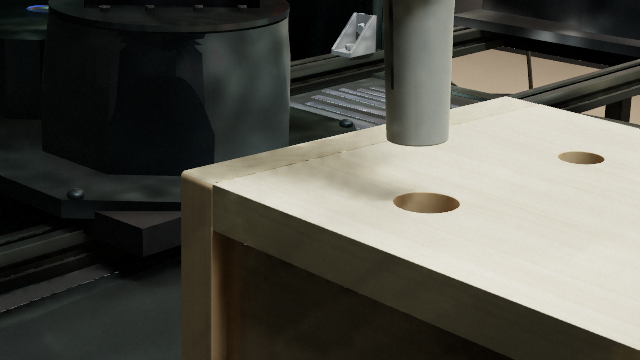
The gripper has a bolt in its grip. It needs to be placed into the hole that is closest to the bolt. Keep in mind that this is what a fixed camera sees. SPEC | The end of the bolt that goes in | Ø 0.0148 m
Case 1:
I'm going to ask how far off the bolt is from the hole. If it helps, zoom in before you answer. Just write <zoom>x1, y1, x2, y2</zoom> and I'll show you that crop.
<zoom>250, 10, 580, 340</zoom>
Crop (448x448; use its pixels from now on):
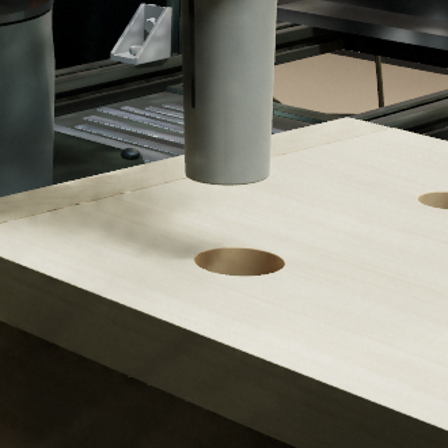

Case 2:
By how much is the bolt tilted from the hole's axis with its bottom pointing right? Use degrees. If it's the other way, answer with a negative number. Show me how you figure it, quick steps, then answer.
Bottom at (227, 175)
20 mm back along its center line: (228, 59)
If it were straight, that would be at (232, 60)
The difference has a component of 3.9 px left
At about 6.0 px/mm, that's 3.9 / 6.0 = 0.6 mm
Its tail end leans asin(0.6 / 20) = 2° that way, so its bottom points right
Answer: 2
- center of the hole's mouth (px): (239, 261)
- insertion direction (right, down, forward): [-0.02, 0.95, 0.30]
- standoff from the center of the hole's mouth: 15.4 mm
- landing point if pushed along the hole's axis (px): (223, 260)
